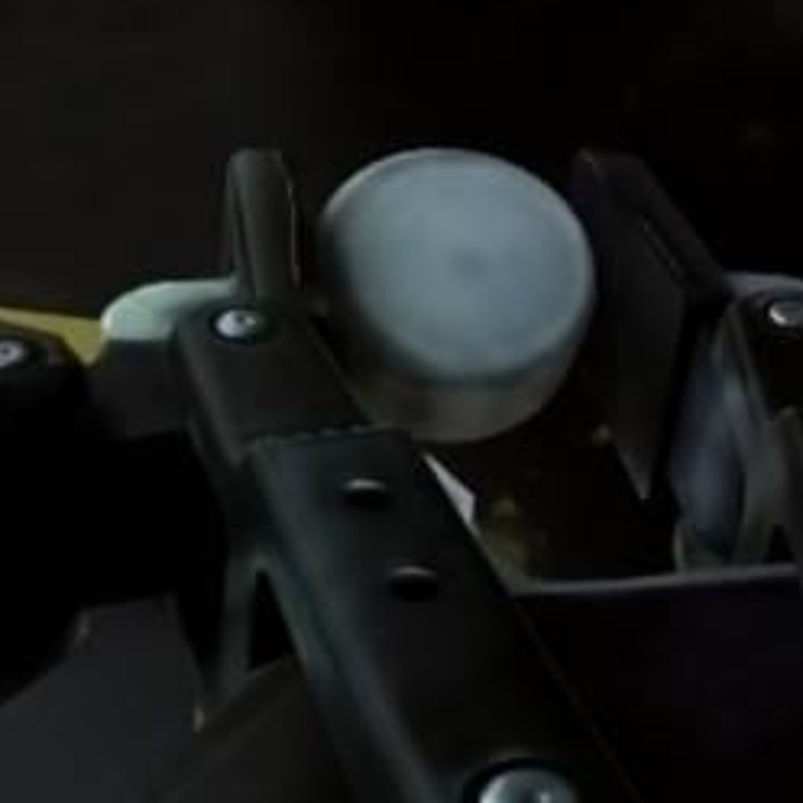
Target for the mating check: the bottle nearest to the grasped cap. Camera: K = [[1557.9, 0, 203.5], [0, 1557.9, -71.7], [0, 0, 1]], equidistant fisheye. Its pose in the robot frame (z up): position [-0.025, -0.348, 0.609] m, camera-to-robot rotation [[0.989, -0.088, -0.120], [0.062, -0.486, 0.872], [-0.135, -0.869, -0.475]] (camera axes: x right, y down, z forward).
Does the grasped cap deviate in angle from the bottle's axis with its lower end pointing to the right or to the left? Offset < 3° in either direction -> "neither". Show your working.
Lower end at (438, 319)
10 mm back along its center line: (453, 269)
If it were straight, that would be at (434, 249)
The difference has a component of 16.8 px to the right
At about 9.85 px/mm, that's 16.8 / 9.85 = 1.7 mm
Its tail end leans asin(1.7 / 10) = 10° that way, so its lower end points to the left
So: left
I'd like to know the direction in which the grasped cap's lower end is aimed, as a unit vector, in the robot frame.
[-0.18, 0.27, -0.95]
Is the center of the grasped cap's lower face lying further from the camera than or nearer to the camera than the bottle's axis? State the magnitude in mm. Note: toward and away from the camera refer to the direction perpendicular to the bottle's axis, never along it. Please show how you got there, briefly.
Lower end at (438, 319), bottle at (376, 520)
Gap along the axis ≈ 34.8 mm
Pushed straight on, it lands at (448, 524)
Its miss has a component of 10.2 px nearer to the camera
Scale that way ≈ 6.28 px/mm
Offset = 10.2 / 6.28 = 1.6 mm
So: 1.6 mm nearer
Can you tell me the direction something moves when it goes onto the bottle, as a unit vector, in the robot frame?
[0.00, 0.00, -1.00]
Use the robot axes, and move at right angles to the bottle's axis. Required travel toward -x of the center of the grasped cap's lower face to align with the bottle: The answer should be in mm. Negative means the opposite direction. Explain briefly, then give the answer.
Move to the right ≈ -8.6 mm, along [1.00, 0.02, 0.00]
Move further from the camera ≈ 1.6 mm, along [-0.02, 1.00, 0.00]
x: -8.6 × 1.0 + 1.6 × -0.02 = -8.6 mm
So: 8.6
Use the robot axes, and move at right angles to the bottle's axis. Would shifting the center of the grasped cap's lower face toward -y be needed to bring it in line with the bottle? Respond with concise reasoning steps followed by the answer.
Move to the right ≈ -8.6 mm, along [1.00, 0.02, 0.00]
Move further from the camera ≈ 1.6 mm, along [-0.02, 1.00, 0.00]
y: -8.6 × 0.02 + 1.6 × 1.0 = 1.4 mm
So: no
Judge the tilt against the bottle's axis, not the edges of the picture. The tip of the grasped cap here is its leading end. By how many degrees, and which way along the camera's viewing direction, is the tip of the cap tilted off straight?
16° away from the camera
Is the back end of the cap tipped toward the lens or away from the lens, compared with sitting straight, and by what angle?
Toward the lens, 16°
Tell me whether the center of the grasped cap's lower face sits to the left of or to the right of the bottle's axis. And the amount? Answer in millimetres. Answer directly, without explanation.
8.6 mm right
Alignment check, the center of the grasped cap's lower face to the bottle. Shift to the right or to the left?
left
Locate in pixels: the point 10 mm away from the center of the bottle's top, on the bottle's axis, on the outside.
(371, 467)
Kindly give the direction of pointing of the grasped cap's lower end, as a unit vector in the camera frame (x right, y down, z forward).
[-0.03, 0.71, 0.70]
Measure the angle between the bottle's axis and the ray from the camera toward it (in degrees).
39
